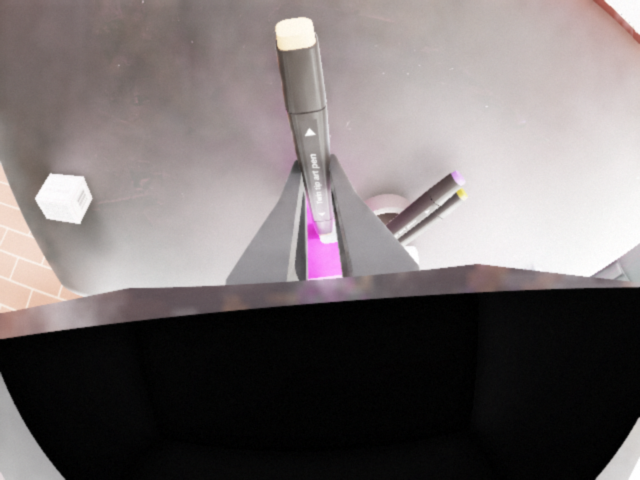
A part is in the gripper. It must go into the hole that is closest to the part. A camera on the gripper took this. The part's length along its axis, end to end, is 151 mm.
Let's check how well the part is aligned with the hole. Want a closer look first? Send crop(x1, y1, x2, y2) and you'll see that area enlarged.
crop(250, 150, 350, 250)
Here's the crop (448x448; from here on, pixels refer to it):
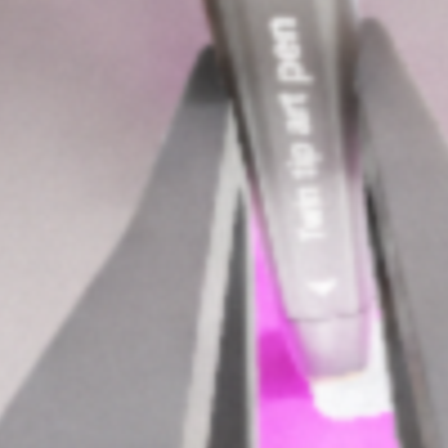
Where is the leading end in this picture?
[333, 353]
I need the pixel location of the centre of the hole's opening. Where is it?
[365, 367]
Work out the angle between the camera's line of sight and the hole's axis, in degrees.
36 degrees
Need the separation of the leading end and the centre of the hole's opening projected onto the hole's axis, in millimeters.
2.5 mm
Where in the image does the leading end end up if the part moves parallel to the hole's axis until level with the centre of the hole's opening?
[335, 362]
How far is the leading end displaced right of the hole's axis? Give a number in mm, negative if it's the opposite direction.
-4.3
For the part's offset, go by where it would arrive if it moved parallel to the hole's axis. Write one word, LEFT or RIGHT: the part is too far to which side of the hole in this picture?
LEFT
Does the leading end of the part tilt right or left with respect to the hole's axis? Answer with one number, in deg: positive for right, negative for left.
-3
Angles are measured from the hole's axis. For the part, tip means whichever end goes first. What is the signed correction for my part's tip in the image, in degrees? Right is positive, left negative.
3°
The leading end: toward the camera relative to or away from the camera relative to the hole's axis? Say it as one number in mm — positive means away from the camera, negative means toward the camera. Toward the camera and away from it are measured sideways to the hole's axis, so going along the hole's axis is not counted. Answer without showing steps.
2.5
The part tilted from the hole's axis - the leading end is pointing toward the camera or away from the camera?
Away
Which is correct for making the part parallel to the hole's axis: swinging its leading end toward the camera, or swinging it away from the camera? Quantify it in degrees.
Toward, 15 degrees
